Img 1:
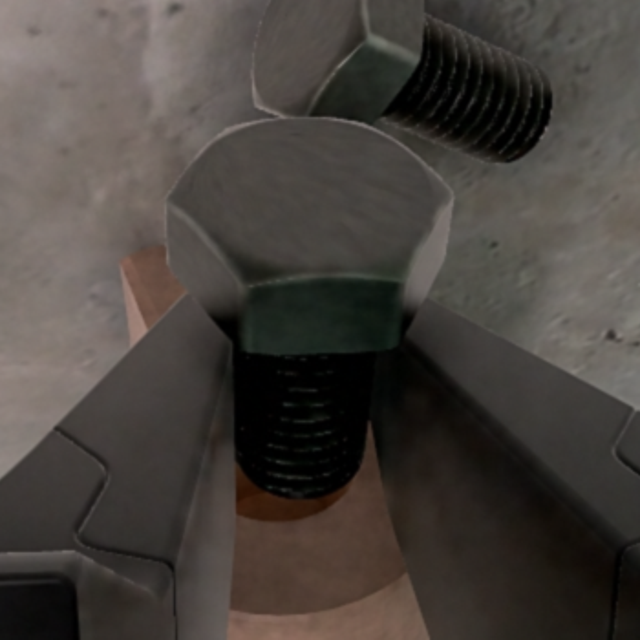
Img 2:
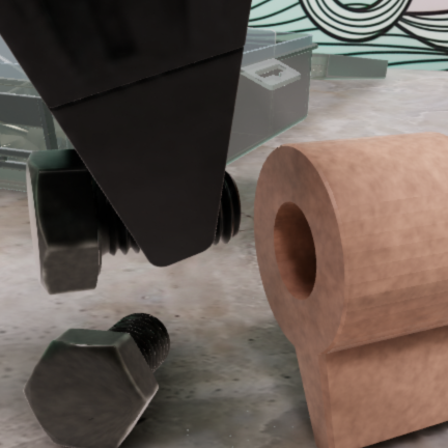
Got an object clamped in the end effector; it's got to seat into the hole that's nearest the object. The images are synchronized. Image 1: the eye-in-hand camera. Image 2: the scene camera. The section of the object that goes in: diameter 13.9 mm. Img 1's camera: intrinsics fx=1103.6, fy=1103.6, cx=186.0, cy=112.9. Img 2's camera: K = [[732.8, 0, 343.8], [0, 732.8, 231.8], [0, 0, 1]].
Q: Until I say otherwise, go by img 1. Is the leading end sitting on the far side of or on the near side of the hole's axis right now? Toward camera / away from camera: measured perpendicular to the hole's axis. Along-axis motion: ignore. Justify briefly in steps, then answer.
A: Img 1: leading end at (298, 448), hole at (275, 449)
Img 2: leading end at (230, 206), hole at (293, 250)
Let g be the gap along the axis, d the offset away from img 1's camera, and s the offset to the right in img 1
s ≈ 2.5 mm
In img 1 it looks 0.0 mm out along the axis: 0.63 g + 0.77 d - 0.01 s = 0.0
In img 2 it looks 10.2 mm out along the axis: 0.92 g + 0.19 d + 0.36 s = 10.2
Solving: g = 12.2 mm, d = -9.9 mm
Answer: near side
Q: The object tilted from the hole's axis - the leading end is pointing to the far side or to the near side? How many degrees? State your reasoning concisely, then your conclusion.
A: Leading end at (298, 448)
30 mm back along its center line: (311, 220)
If it were straight, that would be at (292, 217)
The difference has a component of 2.8 px to the near side
At about 7.42 px/mm, that's 2.8 / 7.42 = 0.4 mm
Its tail end leans asin(0.4 / 30) = 1° that way, so its leading end points to the far side
Answer: far side, 1 degree
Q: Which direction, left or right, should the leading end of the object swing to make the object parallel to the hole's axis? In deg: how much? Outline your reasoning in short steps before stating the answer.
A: Leading end at (298, 448)
30 mm back along its center line: (311, 220)
If it were straight, that would be at (292, 217)
The difference has a component of 19.0 px right
At about 11.71 px/mm, that's 19.0 / 11.71 = 1.6 mm
Its tail end leans asin(1.6 / 30) = 3° that way, so its leading end points left
Answer: right, 3 degrees
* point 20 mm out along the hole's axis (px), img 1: (269, 322)
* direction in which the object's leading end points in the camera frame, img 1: [0.02, 0.82, 0.57]
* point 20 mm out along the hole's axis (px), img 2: (194, 266)
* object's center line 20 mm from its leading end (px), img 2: (119, 215)
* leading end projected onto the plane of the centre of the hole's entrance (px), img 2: (291, 198)
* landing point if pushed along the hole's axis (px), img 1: (300, 524)
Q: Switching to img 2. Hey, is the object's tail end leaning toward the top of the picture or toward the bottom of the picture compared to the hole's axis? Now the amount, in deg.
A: up, 2 degrees
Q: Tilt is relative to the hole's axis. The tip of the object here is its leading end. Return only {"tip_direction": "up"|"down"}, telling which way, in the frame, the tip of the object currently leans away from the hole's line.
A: {"tip_direction": "down"}
